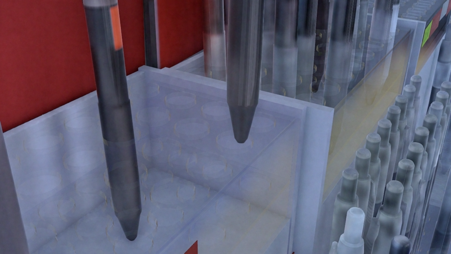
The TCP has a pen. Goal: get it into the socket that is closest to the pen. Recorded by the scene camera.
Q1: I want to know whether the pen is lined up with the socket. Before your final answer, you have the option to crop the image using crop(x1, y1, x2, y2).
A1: crop(160, 50, 310, 200)
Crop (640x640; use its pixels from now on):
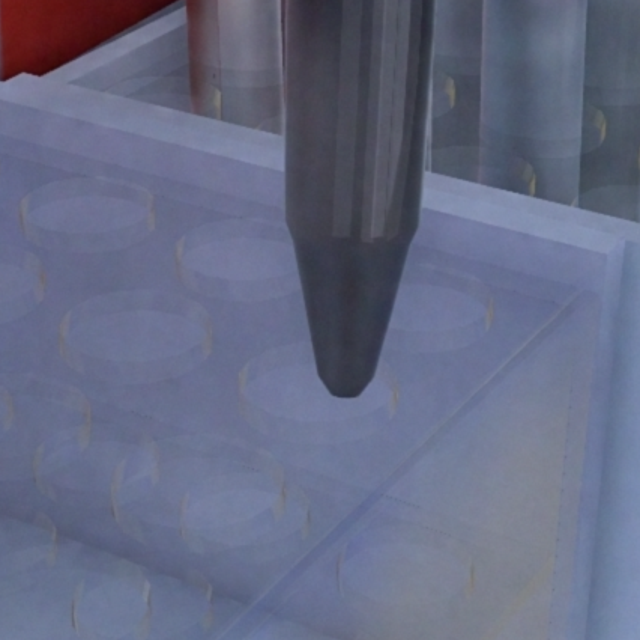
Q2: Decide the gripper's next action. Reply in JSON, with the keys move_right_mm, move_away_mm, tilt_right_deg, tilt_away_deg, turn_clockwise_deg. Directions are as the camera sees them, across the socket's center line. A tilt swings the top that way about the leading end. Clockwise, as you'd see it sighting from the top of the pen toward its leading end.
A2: {"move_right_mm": -2.1, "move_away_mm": 5.3, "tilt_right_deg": 0, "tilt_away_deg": -12, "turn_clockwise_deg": 0}
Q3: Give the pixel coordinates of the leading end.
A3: (345, 393)
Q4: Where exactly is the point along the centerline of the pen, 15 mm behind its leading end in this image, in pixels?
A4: (353, 200)
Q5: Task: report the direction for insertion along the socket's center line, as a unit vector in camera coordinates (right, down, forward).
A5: [-0.03, 0.88, 0.48]
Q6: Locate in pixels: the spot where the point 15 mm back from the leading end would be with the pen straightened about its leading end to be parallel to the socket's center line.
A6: (354, 215)
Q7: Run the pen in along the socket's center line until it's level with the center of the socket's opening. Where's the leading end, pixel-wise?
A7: (344, 417)
